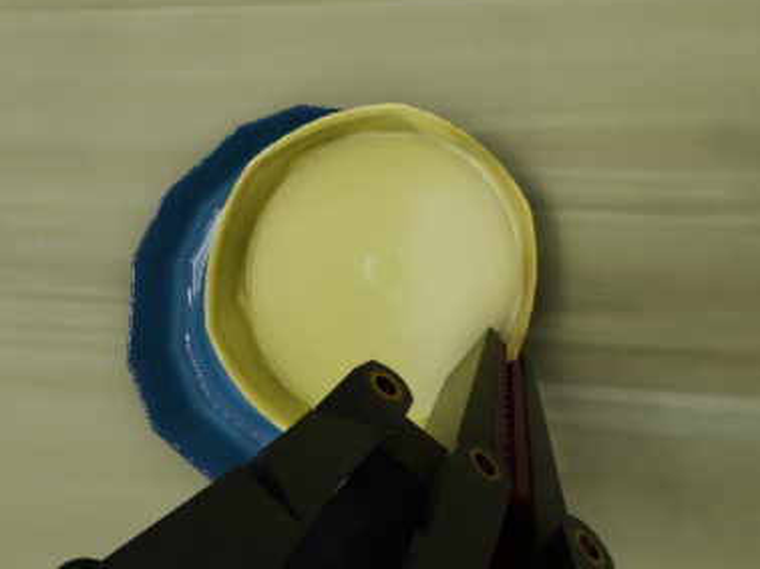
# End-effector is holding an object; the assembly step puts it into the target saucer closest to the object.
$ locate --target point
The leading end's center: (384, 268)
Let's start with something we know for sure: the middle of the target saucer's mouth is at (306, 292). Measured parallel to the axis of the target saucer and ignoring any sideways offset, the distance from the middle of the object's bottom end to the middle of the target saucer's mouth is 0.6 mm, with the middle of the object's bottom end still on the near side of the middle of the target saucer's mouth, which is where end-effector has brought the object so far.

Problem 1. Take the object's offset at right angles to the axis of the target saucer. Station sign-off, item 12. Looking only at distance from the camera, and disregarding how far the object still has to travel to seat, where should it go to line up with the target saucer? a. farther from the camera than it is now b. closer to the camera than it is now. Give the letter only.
a

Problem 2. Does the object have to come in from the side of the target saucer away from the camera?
No

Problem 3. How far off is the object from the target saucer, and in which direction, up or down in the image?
7.3 mm up

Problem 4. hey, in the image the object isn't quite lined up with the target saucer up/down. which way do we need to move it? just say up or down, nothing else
down

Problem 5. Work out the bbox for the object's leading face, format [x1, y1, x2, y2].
[250, 133, 526, 419]

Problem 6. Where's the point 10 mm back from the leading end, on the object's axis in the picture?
(373, 268)

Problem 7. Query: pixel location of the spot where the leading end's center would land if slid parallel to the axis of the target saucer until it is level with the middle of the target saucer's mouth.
(384, 268)

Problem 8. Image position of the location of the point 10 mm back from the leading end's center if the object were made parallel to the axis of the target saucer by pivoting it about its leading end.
(373, 268)
